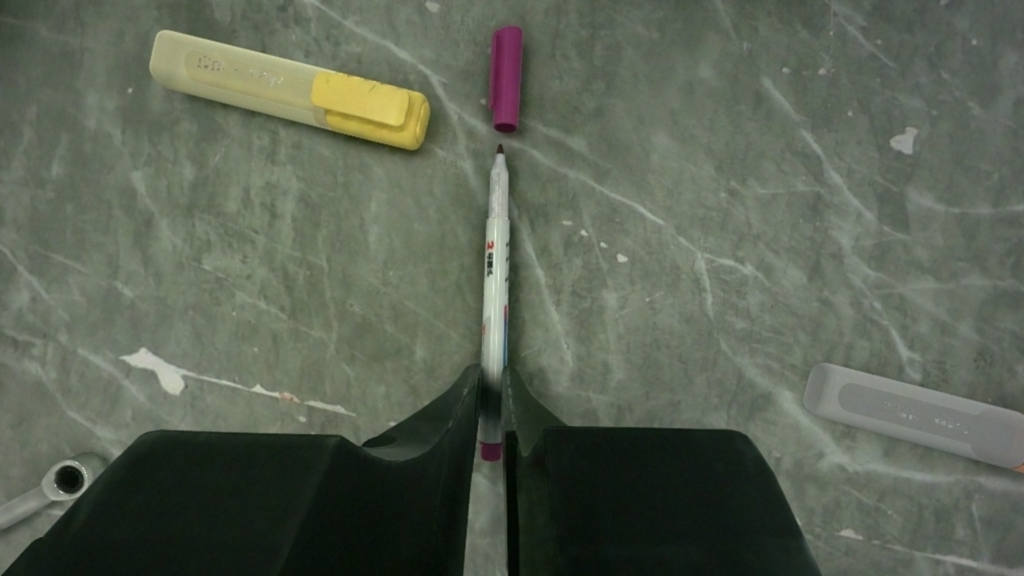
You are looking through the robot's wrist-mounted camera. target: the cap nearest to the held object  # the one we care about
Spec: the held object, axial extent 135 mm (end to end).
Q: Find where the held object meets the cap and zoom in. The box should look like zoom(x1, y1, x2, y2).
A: zoom(430, 100, 560, 230)
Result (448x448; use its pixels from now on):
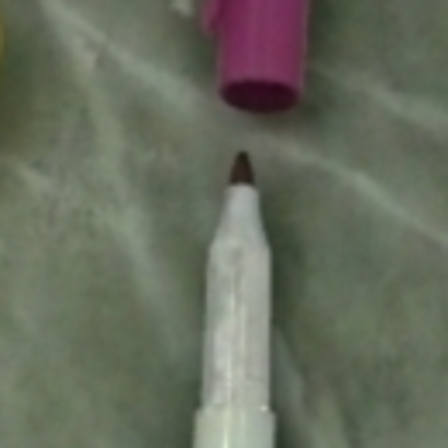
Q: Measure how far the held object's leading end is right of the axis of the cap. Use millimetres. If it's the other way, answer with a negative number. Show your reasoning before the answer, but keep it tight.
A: Leading end at (242, 151), cap at (260, 96)
Gap along the axis ≈ 6.3 mm
Pushed straight in, it lands at (244, 102)
Its miss has a component of 15.1 px left
Scale that way ≈ 7.75 px/mm
Offset = 15.1 / 7.75 = 1.9 mm
Final answer: -1.9
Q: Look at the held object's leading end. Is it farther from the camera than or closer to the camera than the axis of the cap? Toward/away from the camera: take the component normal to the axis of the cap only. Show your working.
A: Leading end at (242, 151), cap at (260, 96)
Gap along the axis ≈ 6.3 mm
Pushed straight in, it lands at (244, 102)
Its miss has a component of 6.7 px farther from the camera
Scale that way ≈ 3.38 px/mm
Offset = 6.7 / 3.38 = 2.0 mm
Final answer: Farther
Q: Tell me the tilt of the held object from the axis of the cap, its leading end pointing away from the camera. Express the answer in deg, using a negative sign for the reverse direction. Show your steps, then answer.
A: If it were straight, the held object would be seen about 69° from end-on
It's seen about 62° from end-on
Its back end leans 69 - 62 = 7° closer to the camera, so its leading end points farther from the camera
Final answer: 7
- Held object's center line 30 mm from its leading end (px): (235, 375)
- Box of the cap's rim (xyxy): [223, 80, 295, 112]
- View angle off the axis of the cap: 67 deg
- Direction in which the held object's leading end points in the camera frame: [0.02, -1.00, 0.09]
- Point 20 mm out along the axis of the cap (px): (253, 253)
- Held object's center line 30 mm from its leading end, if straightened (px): (232, 383)
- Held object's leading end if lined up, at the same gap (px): (257, 146)
